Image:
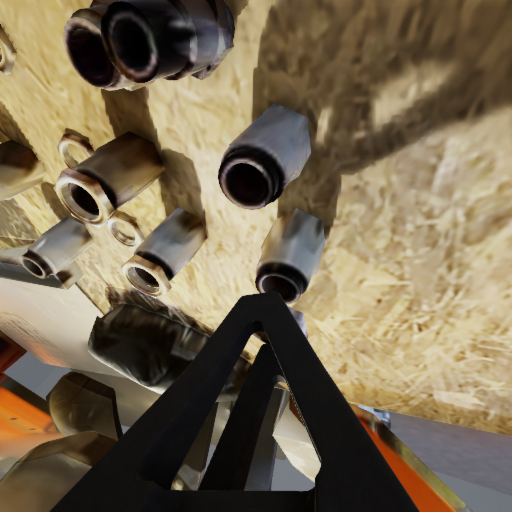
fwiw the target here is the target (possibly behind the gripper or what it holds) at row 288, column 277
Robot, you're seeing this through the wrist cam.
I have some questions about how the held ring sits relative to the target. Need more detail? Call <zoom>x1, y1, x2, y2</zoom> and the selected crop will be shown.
<zoom>220, 240, 360, 380</zoom>
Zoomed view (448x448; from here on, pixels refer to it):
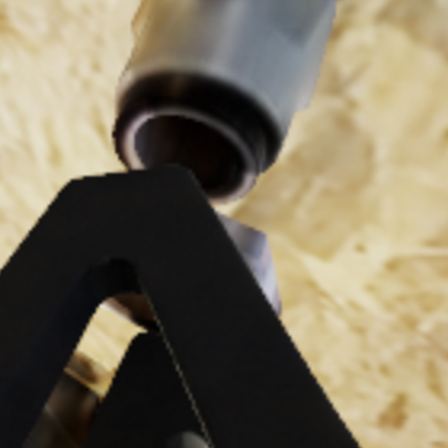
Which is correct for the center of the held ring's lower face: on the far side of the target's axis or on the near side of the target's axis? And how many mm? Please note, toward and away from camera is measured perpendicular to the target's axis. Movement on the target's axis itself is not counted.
2.5 mm to the near side
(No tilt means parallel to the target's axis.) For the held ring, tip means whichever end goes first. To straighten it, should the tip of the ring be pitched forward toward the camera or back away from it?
The tip should be pitched back away from the camera.
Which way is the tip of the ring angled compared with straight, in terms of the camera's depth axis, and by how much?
Toward the camera, 3°
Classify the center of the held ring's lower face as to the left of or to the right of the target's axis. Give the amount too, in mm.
3.6 mm right
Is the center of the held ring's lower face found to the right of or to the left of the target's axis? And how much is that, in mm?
3.6 mm right
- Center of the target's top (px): (183, 154)
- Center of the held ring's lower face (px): (174, 257)
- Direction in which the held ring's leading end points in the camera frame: [0.33, -0.67, 0.66]
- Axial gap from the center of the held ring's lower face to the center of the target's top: 18.2 mm
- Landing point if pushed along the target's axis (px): (213, 152)
